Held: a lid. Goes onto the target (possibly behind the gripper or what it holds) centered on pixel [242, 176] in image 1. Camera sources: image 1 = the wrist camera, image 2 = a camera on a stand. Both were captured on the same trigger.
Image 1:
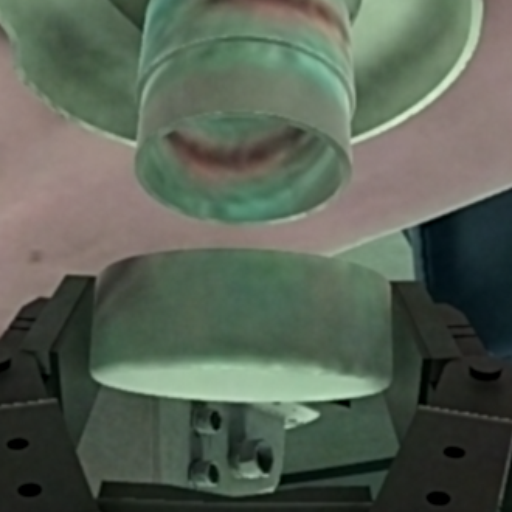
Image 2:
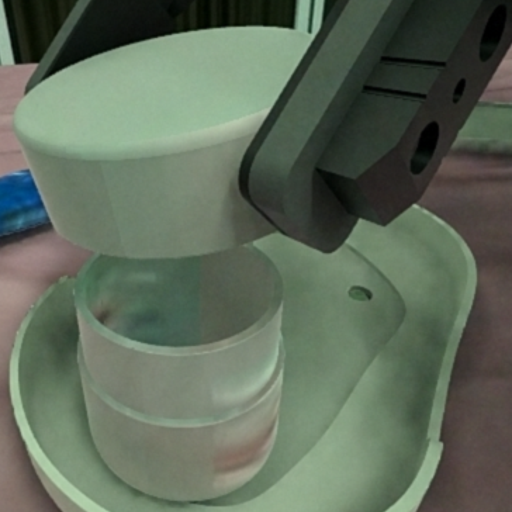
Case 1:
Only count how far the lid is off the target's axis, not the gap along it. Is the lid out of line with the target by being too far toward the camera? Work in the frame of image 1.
Yes

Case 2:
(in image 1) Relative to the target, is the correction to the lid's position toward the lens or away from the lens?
Away from the lens

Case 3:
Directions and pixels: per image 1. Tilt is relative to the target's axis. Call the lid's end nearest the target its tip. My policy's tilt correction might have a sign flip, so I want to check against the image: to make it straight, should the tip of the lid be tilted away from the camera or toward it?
The tip should be tilted away from the camera.

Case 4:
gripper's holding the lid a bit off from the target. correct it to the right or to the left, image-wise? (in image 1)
to the left
